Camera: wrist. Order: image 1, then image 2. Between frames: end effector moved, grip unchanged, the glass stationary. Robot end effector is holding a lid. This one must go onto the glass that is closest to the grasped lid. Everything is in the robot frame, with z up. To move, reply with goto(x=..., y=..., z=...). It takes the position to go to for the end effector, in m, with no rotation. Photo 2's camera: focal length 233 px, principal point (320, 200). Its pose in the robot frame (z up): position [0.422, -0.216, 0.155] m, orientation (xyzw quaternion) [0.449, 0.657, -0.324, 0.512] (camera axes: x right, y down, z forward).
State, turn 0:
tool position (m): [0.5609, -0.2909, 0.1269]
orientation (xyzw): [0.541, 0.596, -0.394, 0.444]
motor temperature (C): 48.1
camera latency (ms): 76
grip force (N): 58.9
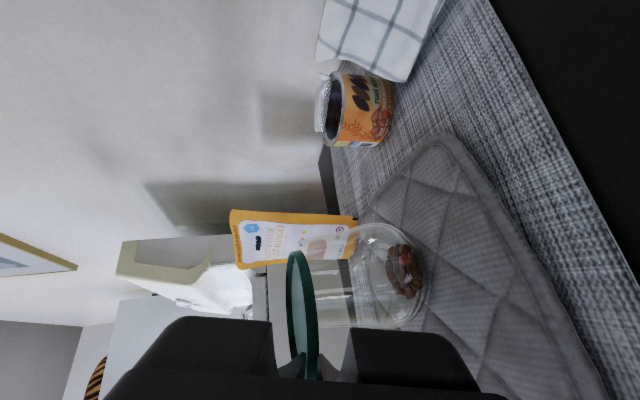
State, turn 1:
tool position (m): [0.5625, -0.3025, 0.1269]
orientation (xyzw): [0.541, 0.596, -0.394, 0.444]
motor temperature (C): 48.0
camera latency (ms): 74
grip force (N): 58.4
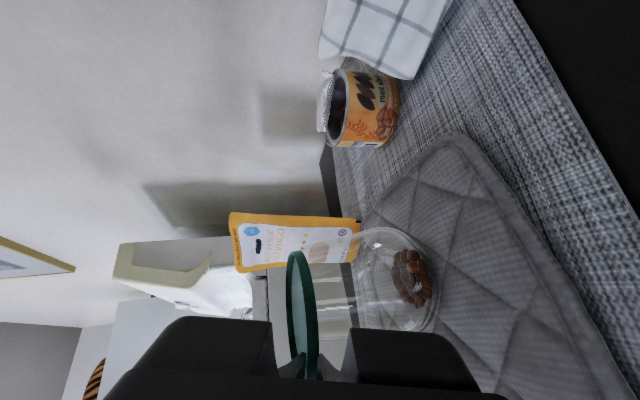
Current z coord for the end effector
0.1269
